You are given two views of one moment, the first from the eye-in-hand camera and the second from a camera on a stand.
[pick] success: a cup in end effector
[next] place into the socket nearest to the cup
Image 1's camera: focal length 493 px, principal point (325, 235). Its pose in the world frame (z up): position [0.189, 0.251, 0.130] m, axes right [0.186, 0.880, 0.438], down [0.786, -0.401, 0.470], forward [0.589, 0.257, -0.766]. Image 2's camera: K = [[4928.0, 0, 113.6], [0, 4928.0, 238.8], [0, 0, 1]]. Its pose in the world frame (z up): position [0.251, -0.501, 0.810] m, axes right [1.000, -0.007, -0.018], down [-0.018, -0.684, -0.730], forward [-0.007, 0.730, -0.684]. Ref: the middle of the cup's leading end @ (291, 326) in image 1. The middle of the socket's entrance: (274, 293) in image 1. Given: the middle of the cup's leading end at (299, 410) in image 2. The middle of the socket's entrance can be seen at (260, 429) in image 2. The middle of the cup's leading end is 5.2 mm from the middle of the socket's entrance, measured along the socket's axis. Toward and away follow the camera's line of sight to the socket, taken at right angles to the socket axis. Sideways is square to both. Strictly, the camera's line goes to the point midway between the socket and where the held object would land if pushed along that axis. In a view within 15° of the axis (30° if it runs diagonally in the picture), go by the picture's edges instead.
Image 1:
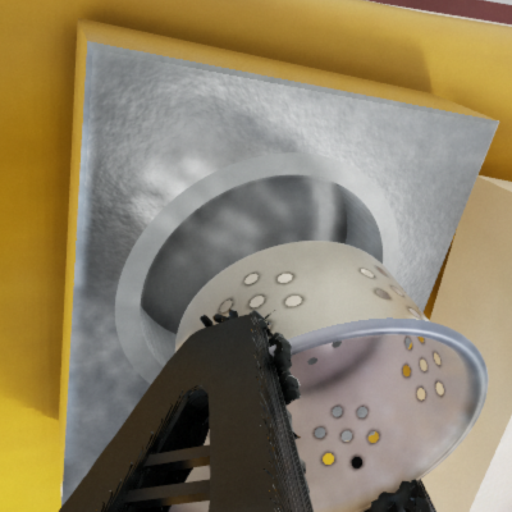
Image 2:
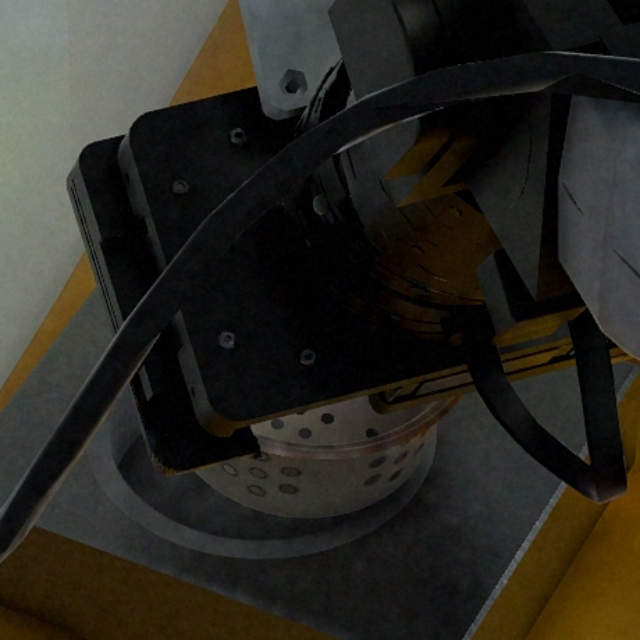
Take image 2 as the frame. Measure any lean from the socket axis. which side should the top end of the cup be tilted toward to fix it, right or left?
left

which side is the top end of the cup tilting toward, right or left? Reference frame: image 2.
right
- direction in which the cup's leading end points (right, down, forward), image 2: [-0.05, 0.60, 0.80]
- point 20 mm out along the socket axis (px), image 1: (304, 341)
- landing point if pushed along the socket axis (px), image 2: (299, 427)

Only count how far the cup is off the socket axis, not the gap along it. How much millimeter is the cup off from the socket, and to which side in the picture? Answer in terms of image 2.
9 mm to the right

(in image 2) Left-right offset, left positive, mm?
-9 mm
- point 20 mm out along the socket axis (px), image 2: (260, 365)

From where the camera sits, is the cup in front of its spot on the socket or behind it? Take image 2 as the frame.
behind
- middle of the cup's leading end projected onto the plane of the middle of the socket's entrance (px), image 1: (284, 314)

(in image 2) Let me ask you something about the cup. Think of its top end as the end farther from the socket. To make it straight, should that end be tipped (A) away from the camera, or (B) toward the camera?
A

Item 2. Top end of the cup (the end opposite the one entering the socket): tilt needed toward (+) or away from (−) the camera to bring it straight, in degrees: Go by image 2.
-9°
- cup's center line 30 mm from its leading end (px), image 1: (324, 424)
